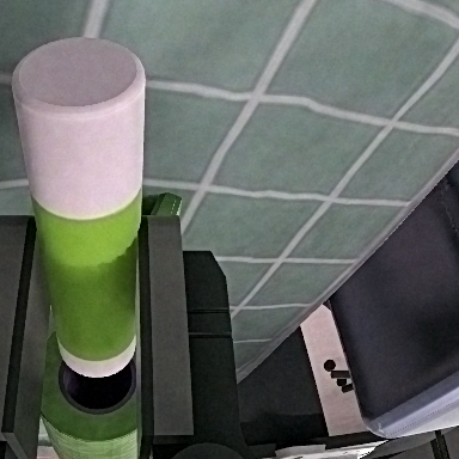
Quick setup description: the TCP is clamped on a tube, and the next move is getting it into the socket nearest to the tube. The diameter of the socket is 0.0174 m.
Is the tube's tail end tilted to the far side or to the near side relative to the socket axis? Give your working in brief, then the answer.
If it were straight, the tube would be seen about 23° from end-on
It's seen about 28° from end-on
Its tail end leans 28 - 23 = 5° to the far side, so its leading end points to the near side
=> Far side

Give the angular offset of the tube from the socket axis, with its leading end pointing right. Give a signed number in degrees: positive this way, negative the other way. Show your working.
Leading end at (97, 344)
50 mm back along its center line: (85, 181)
If it were straight, that would be at (90, 204)
The difference has a component of 3.4 px left
At about 7.01 px/mm, that's 3.4 / 7.01 = 0.5 mm
Its tail end leans asin(0.5 / 50) = 1° that way, so its leading end points right
=> 1

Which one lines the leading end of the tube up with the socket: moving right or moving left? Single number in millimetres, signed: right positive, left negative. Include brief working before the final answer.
Leading end at (97, 344), socket at (97, 376)
Gap along the axis ≈ 25.7 mm
Pushed straight in, it lands at (99, 383)
Its miss has a component of 1.3 px right
Scale that way ≈ 3.94 px/mm
Offset = 1.3 / 3.94 = 0.3 mm
=> -0.3

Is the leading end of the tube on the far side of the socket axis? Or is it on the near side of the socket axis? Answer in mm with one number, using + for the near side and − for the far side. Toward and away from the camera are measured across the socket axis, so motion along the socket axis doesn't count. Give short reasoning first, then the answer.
Leading end at (97, 344), socket at (97, 376)
Gap along the axis ≈ 25.7 mm
Pushed straight in, it lands at (99, 383)
Its miss has a component of 7.4 px to the near side
Scale that way ≈ 3.69 px/mm
Offset = 7.4 / 3.69 = 2.0 mm
=> 2.0

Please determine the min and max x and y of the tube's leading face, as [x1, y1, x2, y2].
[59, 311, 135, 378]

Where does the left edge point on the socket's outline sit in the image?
(63, 378)

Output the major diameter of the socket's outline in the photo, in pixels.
68 px

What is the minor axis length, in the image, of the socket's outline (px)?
64 px

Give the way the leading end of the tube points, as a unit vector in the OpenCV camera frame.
[0.04, 0.57, 0.82]
